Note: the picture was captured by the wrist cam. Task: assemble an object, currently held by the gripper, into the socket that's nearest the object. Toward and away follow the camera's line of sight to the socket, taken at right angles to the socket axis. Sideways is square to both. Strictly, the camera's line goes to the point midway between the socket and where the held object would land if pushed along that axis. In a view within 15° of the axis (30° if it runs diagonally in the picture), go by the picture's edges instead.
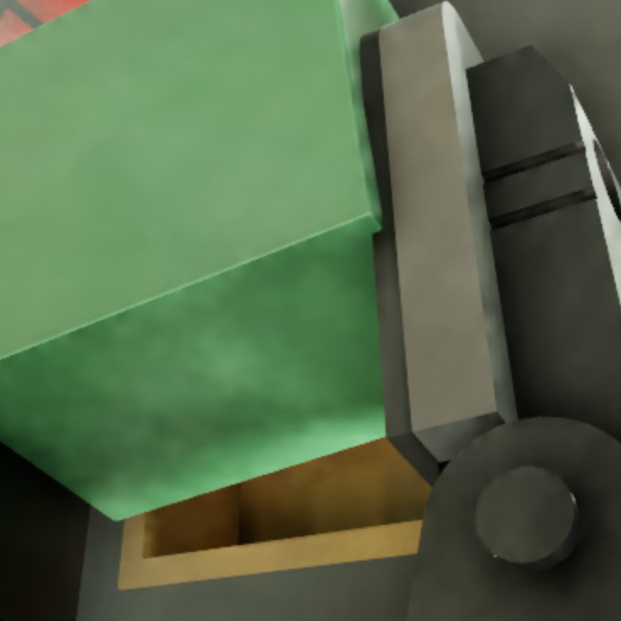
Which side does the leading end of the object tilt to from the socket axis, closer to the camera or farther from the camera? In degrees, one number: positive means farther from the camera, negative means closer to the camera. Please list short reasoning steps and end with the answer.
Leading end at (282, 287)
20 mm back along its center line: (171, 164)
If it were straight, that would be at (150, 189)
The difference has a component of 0.0 px farther from the camera
At about 7.46 px/mm, that's 0.0 / 7.46 = 0.0 mm
Its tail end leans asin(0.0 / 20) = 0° that way
=> 0
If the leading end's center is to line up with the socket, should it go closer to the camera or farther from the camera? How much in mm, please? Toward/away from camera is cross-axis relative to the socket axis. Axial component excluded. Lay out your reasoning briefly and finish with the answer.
Leading end at (282, 287), socket at (321, 324)
Gap along the axis ≈ 5.1 mm
Pushed straight in, it lands at (311, 309)
Its miss has a component of 17.3 px farther from the camera
Scale that way ≈ 7.81 px/mm
Offset = 17.3 / 7.81 = 2.2 mm
=> Closer, 2.2 mm
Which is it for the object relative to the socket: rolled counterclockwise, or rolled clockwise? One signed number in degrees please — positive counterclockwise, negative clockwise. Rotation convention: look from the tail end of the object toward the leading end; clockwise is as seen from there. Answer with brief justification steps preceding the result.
Across its leading end, its midline runs from (118, 349) to (468, 217)
Matched to the socket, that would run from (121, 322) to (471, 247)
So it's rolled about 10° counterclockwise
=> +10
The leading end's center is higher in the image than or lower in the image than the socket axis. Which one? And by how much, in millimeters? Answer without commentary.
Higher, 0.6 mm
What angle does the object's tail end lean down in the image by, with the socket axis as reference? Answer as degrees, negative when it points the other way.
-8
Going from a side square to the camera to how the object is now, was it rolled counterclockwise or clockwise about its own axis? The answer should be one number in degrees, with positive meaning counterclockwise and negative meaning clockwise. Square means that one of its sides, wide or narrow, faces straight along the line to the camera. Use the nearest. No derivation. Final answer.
-28
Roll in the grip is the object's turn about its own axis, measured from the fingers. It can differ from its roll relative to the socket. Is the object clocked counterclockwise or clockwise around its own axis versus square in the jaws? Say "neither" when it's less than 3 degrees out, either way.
Counterclockwise
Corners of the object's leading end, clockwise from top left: (121, 209), (434, 74), (511, 399), (114, 523)
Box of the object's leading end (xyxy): [114, 74, 511, 523]
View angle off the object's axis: 44 degrees
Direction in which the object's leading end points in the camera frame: [0.51, 0.56, 0.65]
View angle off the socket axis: 41 degrees
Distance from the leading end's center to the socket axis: 2.3 mm
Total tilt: 8 degrees
